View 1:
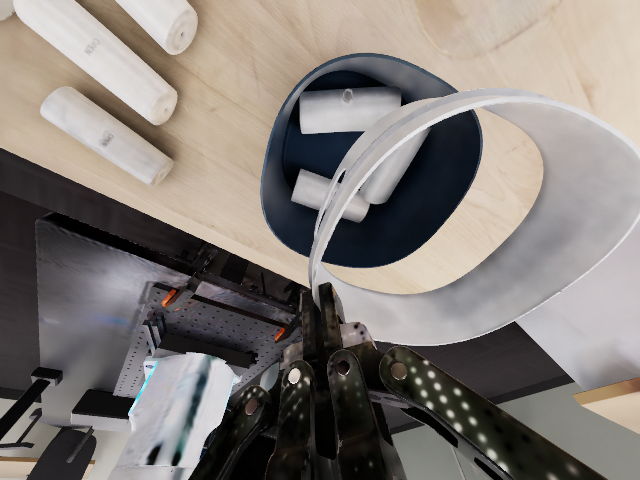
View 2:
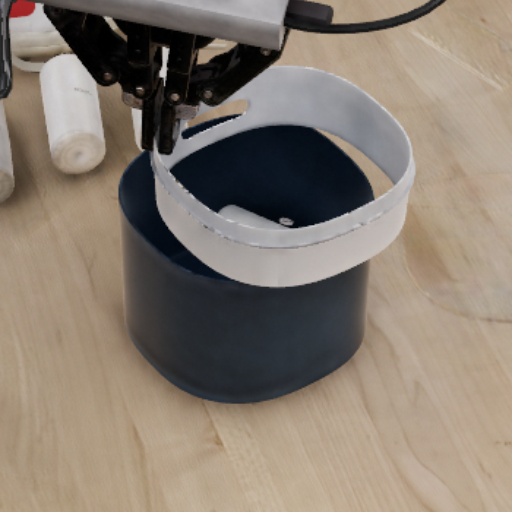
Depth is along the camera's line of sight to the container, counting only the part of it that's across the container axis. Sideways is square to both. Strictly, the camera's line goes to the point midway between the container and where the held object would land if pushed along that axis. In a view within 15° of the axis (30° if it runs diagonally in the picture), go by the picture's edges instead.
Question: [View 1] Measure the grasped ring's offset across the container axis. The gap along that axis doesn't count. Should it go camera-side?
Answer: Yes.
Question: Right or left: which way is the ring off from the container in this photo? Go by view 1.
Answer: It's off to the right.
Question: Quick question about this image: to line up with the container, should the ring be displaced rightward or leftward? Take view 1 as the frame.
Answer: It should be displaced leftward.
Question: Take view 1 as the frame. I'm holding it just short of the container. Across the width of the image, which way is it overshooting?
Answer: To the right.
